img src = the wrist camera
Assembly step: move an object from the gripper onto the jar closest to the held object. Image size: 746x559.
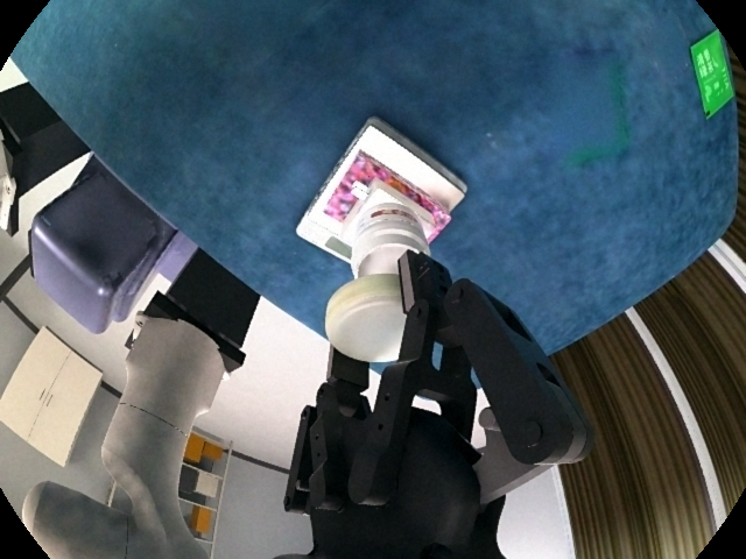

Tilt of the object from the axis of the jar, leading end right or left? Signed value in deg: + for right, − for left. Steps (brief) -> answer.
Leading end at [381, 313]
10 mm back along its center line: [382, 329]
If it were straight, that would be at [381, 328]
The difference has a component of 1.2 px right
At about 2.07 px/mm, that's 1.2 / 2.07 = 0.6 mm
Its back end leans asin(0.6 / 10) = 3° that way, so its leading end points left
Answer: -3
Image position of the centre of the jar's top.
[392, 275]
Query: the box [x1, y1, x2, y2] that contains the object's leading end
[326, 273, 434, 344]
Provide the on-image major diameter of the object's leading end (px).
108 px
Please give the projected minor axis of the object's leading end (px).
72 px
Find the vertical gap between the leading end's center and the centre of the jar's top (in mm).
29.6 mm
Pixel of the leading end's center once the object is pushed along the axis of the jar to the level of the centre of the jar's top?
[380, 276]
